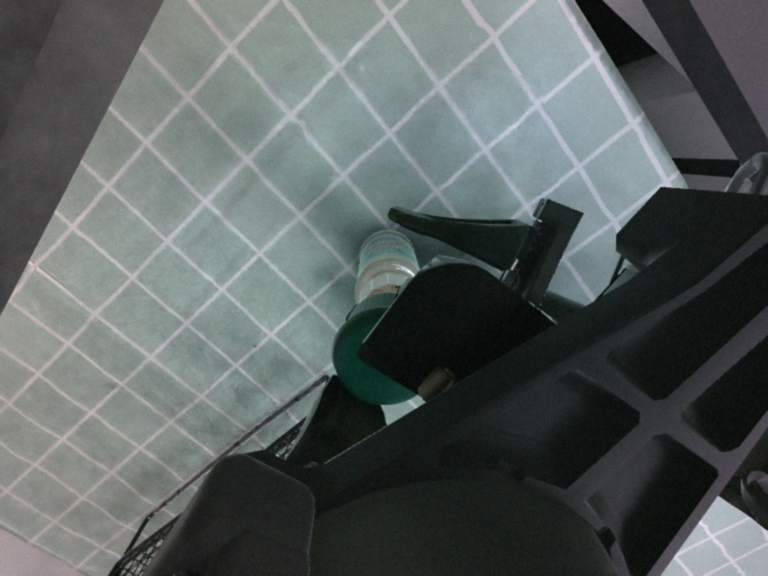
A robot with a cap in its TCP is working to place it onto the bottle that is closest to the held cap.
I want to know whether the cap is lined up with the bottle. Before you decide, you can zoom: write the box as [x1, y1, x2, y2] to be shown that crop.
[300, 260, 440, 400]
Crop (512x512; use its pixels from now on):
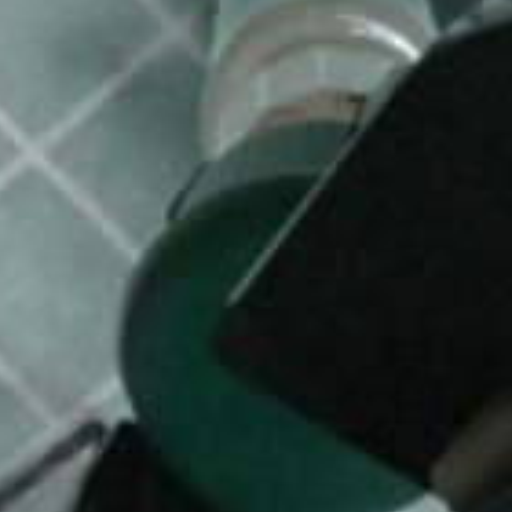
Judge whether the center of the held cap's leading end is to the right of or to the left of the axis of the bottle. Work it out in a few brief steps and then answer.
Leading end at [323, 264], bottle at [336, 200]
Gap along the axis ≈ 21.2 mm
Pushed straight on, it lands at [318, 186]
Its miss has a component of 16.6 px to the left
Scale that way ≈ 8.17 px/mm
Offset = 16.6 / 8.17 = 2.0 mm
Answer: Left
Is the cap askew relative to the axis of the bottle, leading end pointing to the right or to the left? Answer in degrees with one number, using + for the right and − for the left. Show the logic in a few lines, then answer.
Leading end at [323, 264]
10 mm back along its center line: [319, 306]
If it were straight, that would be at [326, 308]
The difference has a component of 6.9 px to the left
At about 9.9 px/mm, that's 6.9 / 9.9 = 0.7 mm
Its tail end leans asin(0.7 / 10) = 4° that way, so its leading end points to the right
Answer: 4
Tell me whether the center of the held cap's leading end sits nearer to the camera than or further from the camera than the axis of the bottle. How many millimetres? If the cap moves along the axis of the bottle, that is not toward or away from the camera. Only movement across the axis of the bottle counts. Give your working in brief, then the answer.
Leading end at [323, 264], bottle at [336, 200]
Gap along the axis ≈ 21.2 mm
Pushed straight on, it lands at [318, 186]
Its miss has a component of 15.3 px nearer to the camera
Scale that way ≈ 7.5 px/mm
Offset = 15.3 / 7.5 = 2.0 mm
Answer: Nearer, 2.0 mm
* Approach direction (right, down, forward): [-0.02, -0.34, 0.94]
